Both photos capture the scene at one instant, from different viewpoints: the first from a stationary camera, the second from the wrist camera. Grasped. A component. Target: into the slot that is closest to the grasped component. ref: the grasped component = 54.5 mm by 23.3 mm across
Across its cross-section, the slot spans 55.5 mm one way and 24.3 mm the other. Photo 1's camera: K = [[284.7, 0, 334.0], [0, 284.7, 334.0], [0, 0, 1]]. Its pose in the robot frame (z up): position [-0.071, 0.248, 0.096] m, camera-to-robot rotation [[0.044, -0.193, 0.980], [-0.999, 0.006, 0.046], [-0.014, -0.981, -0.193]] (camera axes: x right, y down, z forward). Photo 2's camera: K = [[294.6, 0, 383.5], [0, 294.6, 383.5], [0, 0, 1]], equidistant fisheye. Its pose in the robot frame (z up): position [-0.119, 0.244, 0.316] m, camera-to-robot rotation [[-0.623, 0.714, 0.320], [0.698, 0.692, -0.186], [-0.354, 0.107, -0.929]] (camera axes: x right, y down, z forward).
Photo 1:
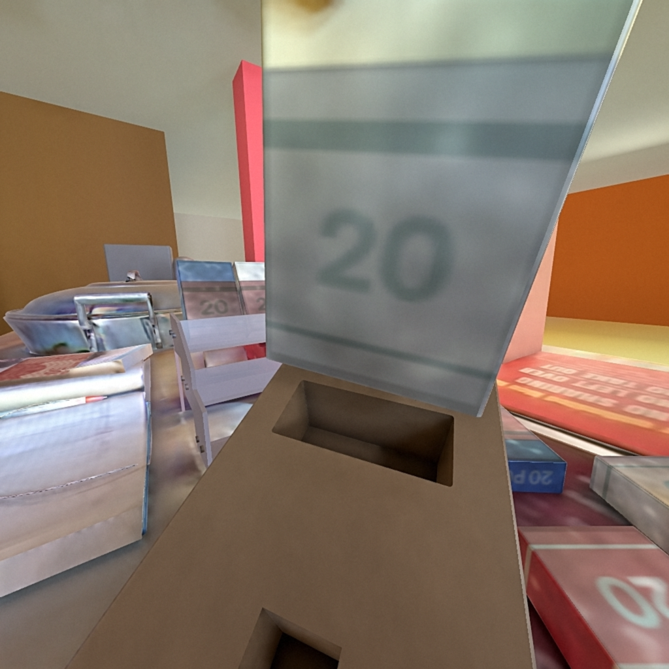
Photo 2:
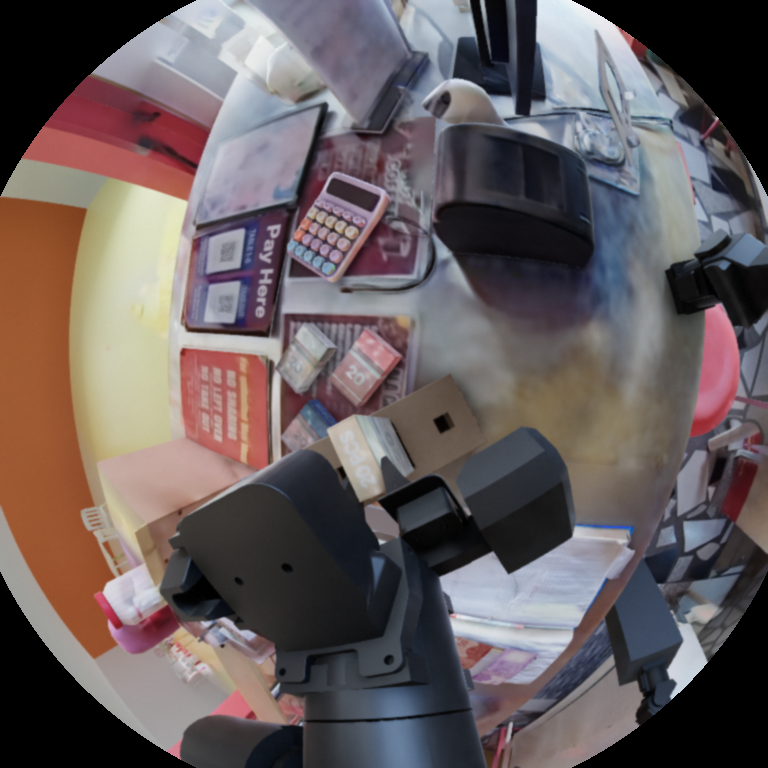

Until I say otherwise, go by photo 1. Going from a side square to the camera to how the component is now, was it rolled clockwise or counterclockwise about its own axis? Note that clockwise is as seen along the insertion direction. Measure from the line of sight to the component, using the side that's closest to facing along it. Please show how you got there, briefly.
Across its leading end, its midline runs from (285, 342) to (476, 390)
Square to the camera, that would run from (279, 347) to (474, 382)
So it's rolled about 8° clockwise
So: Clockwise
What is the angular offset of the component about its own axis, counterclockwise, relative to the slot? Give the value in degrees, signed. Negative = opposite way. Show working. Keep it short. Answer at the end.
Across its leading end, its midline runs from (285, 342) to (476, 390)
Matched to the slot, that would run from (284, 342) to (476, 389)
So it's rolled about 1° clockwise
So: -1
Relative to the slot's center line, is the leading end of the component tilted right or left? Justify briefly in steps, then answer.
Leading end at (372, 364)
50 mm back along its center line: (406, 155)
If it were straight, that would be at (385, 152)
The difference has a component of 24.0 px right
At about 5.36 px/mm, that's 24.0 / 5.36 = 4.5 mm
Its rear end leans asin(4.5 / 50) = 5° that way, so its leading end points left
So: Left
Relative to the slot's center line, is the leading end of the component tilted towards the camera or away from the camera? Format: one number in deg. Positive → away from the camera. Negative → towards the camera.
-13
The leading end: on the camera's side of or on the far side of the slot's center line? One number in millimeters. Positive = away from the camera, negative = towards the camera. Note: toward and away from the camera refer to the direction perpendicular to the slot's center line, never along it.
2.0
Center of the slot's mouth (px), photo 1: (363, 423)
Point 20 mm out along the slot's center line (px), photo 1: (365, 381)
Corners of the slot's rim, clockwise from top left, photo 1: (301, 379), (454, 416), (452, 487), (270, 431)
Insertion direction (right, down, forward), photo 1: [0.03, 0.80, 0.60]
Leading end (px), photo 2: (390, 449)
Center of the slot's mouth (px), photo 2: (393, 449)
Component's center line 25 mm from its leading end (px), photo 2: (382, 451)
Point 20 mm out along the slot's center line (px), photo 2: (393, 449)
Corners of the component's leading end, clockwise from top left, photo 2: (367, 429), (388, 417), (414, 470), (392, 481)
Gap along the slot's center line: 24.9 mm
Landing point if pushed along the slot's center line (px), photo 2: (391, 449)
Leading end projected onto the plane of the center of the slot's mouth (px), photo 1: (368, 419)
